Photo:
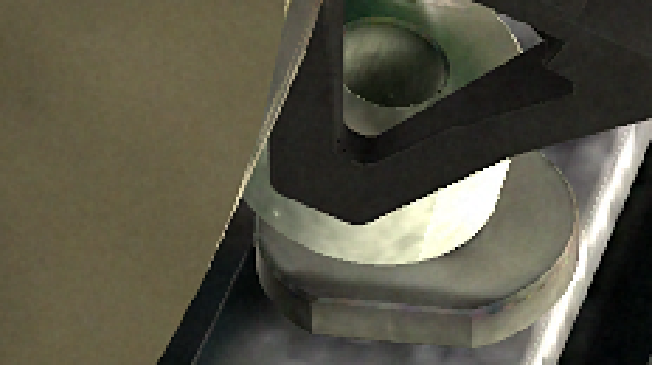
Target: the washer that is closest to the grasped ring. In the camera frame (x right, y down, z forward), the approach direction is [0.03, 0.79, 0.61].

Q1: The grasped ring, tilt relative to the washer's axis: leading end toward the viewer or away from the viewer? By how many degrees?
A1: Away, 10°
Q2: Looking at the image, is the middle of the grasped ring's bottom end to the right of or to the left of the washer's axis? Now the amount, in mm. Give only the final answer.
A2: Left, 7.5 mm
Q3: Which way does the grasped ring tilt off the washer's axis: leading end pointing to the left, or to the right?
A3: Left
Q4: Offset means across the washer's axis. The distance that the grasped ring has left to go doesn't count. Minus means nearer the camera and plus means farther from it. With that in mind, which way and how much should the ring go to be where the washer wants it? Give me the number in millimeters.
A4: -3.0 mm
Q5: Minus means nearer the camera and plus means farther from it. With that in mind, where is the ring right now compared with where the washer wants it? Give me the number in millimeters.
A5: +3.0 mm
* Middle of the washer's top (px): [416, 217]
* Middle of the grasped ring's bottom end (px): [361, 159]
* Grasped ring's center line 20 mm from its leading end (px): [387, 64]
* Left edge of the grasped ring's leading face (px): [220, 145]
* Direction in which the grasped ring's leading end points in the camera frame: [-0.19, 0.67, 0.71]
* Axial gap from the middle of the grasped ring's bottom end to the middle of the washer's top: 8.5 mm
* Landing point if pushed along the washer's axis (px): [363, 206]
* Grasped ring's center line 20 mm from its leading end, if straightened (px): [355, 47]
